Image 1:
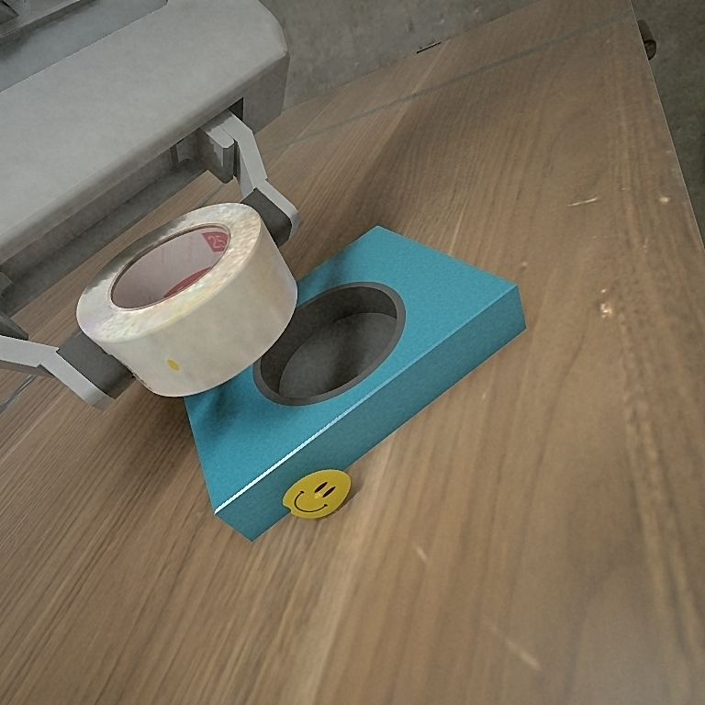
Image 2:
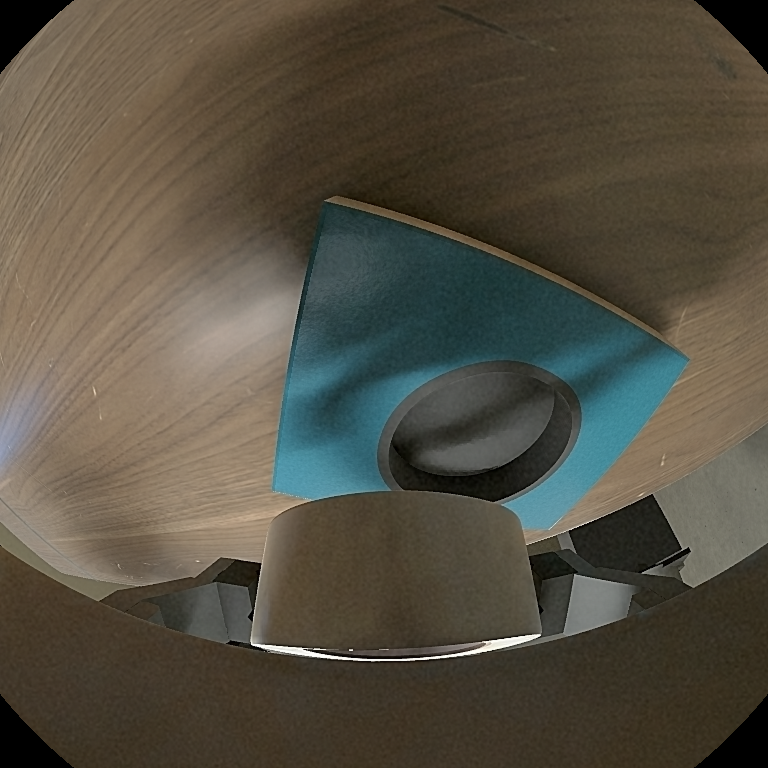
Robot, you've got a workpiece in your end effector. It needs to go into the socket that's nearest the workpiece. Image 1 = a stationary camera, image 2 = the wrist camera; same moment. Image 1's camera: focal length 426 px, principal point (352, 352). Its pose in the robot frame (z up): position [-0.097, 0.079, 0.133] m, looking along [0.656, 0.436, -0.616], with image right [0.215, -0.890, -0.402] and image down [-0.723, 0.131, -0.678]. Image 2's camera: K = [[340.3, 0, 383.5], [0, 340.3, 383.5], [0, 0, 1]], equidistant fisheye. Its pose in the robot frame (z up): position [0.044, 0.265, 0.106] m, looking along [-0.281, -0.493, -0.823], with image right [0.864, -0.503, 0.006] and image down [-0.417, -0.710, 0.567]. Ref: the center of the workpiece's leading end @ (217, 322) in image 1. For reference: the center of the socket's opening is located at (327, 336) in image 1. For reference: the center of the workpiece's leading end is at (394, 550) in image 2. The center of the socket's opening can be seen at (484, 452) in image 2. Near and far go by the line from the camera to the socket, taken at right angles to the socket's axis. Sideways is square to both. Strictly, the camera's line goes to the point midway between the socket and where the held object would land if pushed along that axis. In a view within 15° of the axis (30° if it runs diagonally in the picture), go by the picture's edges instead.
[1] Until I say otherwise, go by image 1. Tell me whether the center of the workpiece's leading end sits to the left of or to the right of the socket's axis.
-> left

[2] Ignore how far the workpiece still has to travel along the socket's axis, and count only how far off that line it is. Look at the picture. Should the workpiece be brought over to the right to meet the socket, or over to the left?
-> right

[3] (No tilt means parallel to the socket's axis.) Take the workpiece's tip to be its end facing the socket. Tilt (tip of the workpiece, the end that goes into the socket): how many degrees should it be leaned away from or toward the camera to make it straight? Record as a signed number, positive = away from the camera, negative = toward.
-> -7°

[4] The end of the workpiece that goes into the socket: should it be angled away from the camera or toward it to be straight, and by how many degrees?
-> Toward the camera, 7°

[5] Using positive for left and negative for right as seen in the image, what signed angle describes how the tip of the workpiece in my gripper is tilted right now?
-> 2°

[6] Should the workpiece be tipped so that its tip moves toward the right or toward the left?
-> Its tip should move toward the right.

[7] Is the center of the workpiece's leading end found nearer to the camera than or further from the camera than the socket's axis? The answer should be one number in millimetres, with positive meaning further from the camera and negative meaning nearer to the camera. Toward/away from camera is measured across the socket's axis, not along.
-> -7.4

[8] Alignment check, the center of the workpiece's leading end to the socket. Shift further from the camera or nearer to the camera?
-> further

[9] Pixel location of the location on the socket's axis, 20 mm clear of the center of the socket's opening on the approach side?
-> (306, 303)

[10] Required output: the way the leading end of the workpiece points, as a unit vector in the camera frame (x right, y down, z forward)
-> [0.31, 0.64, 0.70]

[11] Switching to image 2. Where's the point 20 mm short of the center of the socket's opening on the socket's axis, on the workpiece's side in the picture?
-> (497, 497)

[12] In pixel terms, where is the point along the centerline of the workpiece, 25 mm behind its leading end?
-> (396, 641)

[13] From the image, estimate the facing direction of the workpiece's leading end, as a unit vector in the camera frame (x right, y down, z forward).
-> [-0.01, -0.67, 0.75]

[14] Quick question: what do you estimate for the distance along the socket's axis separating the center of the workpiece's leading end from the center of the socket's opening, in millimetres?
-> 38.8 mm

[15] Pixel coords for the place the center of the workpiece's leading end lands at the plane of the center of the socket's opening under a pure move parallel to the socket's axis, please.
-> (391, 449)

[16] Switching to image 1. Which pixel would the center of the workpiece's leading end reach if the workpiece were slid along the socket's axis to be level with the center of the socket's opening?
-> (271, 387)

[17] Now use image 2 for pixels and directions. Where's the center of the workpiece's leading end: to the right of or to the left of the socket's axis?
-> left

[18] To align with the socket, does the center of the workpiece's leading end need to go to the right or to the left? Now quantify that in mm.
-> right, 31.8 mm
